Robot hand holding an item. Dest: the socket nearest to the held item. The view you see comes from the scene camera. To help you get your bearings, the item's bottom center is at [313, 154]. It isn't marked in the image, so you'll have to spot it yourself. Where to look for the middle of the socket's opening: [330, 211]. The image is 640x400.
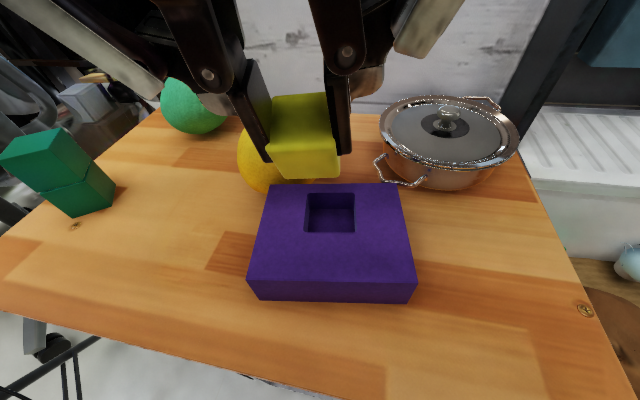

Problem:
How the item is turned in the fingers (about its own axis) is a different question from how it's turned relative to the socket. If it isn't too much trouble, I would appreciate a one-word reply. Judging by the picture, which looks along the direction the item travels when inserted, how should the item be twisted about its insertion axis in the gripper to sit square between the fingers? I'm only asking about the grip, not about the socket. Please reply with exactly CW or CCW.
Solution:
CCW

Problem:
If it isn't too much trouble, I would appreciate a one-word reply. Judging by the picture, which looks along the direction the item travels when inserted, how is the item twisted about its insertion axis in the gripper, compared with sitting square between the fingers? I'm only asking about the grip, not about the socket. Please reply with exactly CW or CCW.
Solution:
CW

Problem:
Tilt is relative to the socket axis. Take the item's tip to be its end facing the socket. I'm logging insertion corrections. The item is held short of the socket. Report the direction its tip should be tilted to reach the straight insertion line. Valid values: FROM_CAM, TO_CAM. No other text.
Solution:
TO_CAM

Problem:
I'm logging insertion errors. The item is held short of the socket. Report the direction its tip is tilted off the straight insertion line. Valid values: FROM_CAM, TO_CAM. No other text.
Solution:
FROM_CAM

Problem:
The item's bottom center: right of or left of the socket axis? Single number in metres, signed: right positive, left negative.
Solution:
-0.0070

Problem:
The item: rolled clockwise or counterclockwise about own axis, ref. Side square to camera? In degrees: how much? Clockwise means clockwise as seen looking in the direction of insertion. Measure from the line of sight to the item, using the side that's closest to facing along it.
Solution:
clockwise, 20 deg

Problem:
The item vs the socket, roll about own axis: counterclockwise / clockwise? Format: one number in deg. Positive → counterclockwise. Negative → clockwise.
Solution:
-2

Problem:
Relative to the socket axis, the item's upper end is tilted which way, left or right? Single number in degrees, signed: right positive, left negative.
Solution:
-6

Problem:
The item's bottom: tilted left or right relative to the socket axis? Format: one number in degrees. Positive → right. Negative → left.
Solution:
6

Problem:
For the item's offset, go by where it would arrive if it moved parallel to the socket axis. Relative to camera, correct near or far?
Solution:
Near

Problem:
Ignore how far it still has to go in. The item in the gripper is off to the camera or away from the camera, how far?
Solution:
Away from the camera, 11.6 mm.
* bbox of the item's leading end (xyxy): [284, 130, 340, 180]
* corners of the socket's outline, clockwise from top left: [307, 192], [354, 192], [357, 232], [302, 232]
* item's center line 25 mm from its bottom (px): [302, 124]
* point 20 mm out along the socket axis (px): [328, 187]
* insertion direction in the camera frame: [0.07, 0.66, 0.75]
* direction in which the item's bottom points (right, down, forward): [0.16, 0.35, 0.92]
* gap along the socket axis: 0.0340 m
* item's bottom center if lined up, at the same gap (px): [327, 168]
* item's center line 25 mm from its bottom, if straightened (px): [308, 110]
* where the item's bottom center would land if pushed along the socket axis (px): [317, 197]
